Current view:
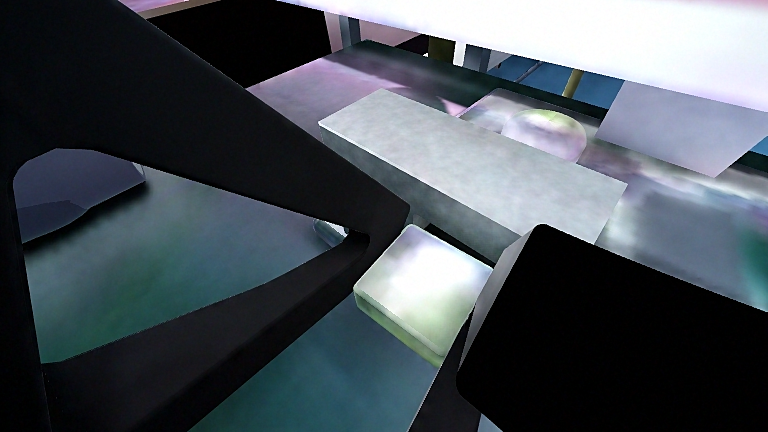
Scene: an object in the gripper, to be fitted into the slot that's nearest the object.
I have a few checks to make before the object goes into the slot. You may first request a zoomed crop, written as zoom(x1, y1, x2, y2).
zoom(290, 140, 530, 380)
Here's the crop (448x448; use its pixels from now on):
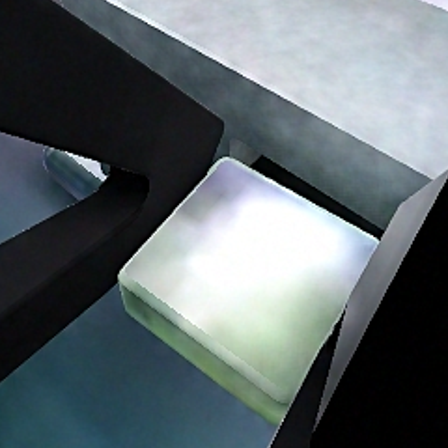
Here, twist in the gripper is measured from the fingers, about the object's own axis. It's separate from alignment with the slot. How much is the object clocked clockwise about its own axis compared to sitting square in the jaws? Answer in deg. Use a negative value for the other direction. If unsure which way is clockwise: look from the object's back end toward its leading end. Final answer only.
-0.3
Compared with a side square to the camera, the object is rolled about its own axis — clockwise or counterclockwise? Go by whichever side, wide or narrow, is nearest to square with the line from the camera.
counterclockwise
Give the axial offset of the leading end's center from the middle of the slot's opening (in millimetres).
3.5 mm
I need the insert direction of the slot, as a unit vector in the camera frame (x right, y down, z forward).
[0.68, -0.57, 0.46]
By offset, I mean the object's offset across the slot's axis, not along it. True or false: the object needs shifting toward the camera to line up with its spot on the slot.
False
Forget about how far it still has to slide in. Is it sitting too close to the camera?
Yes
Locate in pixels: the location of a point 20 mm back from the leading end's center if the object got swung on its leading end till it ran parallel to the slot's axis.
[199, 318]
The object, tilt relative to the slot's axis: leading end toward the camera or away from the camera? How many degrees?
away, 1.9 degrees
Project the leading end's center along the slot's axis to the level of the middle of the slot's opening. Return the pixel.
[311, 196]
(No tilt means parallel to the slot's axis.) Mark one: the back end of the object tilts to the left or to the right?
right
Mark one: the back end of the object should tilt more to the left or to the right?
left
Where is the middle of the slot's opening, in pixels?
[305, 212]
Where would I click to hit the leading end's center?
[297, 212]
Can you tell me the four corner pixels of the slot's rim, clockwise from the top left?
[230, 134], [409, 246], [384, 293], [228, 186]
